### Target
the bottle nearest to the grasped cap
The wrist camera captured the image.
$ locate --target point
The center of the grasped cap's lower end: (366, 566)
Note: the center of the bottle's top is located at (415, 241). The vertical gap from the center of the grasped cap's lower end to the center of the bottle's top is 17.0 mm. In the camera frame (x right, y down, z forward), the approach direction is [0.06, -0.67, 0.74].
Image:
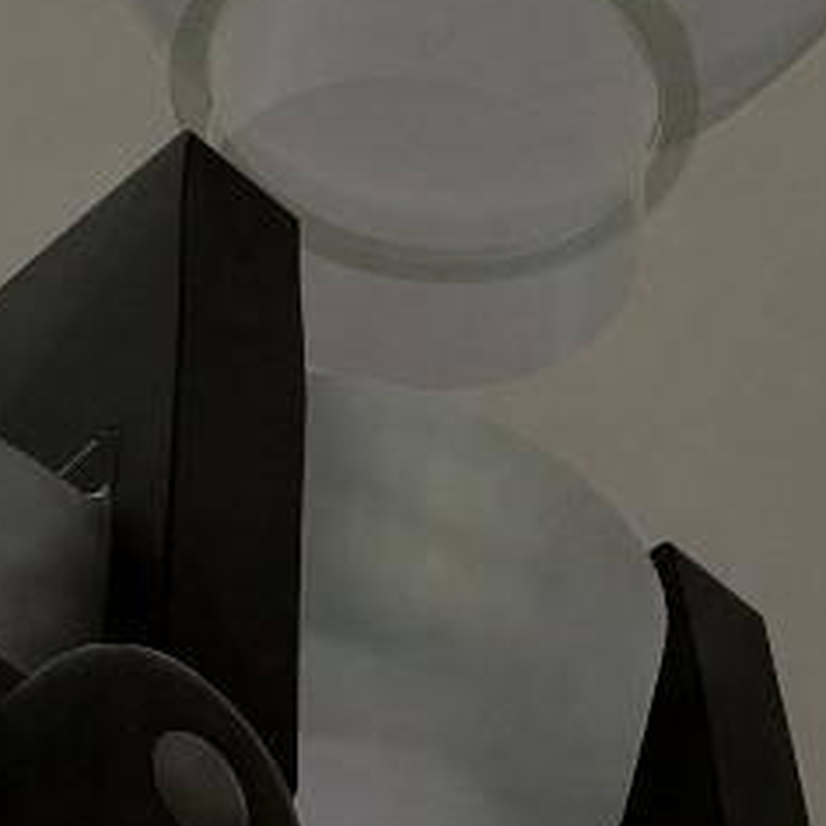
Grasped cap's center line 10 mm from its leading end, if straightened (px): (342, 749)
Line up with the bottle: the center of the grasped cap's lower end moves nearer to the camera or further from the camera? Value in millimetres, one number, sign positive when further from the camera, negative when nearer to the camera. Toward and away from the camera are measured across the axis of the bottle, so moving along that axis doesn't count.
-4.2
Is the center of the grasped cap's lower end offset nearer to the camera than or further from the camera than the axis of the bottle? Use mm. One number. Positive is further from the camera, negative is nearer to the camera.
4.2
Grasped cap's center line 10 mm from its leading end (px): (313, 749)
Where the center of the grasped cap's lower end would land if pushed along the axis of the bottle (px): (401, 297)
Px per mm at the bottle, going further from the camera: 13.9
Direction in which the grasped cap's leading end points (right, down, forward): [0.19, -0.68, 0.71]
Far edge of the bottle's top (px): (396, 390)
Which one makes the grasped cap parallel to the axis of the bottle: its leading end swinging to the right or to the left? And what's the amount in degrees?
Left, 7 degrees
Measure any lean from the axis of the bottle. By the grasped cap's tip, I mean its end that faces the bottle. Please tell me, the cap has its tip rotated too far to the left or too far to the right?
Too far to the right.
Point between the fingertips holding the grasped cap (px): (347, 487)
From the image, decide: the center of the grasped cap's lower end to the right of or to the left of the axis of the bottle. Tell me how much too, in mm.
Left, 0.3 mm
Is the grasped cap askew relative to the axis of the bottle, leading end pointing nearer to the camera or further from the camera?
Nearer
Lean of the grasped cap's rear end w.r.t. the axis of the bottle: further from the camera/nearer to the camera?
Further
